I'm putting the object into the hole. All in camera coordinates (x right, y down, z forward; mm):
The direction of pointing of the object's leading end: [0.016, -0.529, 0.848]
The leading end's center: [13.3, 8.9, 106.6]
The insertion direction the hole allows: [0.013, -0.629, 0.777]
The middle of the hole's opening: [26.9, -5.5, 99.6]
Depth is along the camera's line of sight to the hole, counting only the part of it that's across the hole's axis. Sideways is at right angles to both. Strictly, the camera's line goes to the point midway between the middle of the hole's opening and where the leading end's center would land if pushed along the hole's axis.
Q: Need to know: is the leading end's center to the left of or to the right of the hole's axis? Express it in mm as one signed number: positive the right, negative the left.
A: -17

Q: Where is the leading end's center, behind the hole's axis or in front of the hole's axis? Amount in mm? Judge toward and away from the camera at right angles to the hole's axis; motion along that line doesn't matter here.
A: behind, 11 mm

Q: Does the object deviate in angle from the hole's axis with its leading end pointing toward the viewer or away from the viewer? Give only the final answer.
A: away

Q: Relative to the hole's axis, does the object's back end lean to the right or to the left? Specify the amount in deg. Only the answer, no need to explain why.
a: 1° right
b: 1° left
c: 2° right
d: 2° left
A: c
